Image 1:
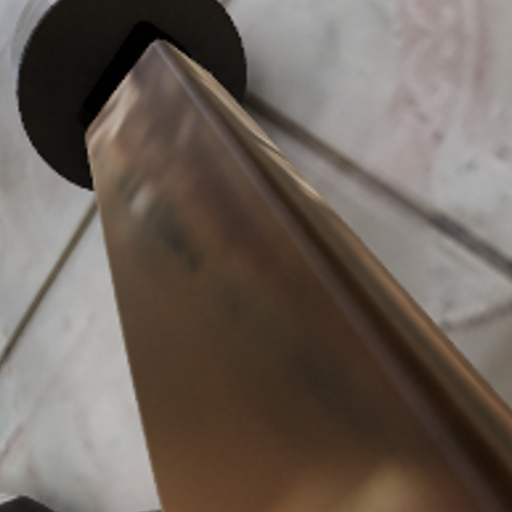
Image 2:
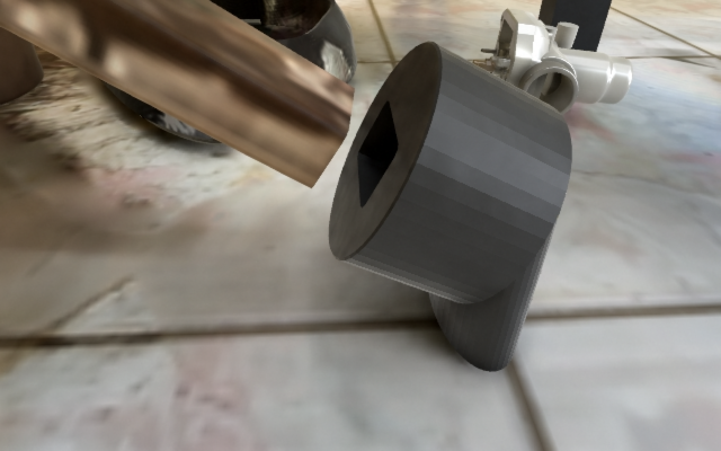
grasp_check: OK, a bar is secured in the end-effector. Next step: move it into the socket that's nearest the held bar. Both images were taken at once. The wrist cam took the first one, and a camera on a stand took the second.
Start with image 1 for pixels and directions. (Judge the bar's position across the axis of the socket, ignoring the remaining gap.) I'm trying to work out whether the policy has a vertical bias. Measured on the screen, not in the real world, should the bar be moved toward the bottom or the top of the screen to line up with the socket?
Top
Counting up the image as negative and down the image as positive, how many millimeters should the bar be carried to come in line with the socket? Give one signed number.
-2.2 mm
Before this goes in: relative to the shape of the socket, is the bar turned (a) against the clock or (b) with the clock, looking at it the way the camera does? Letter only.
b
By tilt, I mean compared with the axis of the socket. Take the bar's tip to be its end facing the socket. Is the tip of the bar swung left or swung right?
It's swung right.
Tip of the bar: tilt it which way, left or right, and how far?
6° to the left
